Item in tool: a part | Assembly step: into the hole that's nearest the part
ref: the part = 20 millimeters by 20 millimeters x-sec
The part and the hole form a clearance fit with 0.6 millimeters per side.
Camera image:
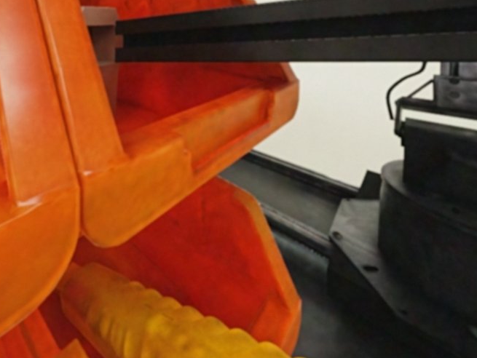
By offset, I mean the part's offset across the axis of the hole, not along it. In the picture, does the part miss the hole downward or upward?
It misses upward in the picture.

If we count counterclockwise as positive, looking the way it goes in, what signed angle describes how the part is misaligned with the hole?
-7°

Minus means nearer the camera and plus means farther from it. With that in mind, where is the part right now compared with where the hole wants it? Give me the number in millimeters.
+4.0 mm

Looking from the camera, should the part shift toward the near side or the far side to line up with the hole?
Near side

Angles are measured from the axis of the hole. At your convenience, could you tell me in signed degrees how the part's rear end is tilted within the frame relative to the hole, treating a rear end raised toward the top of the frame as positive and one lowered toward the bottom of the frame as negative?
+6°

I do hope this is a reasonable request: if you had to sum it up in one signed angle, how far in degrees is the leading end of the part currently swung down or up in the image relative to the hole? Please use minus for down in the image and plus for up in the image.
-6°

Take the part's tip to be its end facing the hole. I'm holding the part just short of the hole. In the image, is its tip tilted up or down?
Down
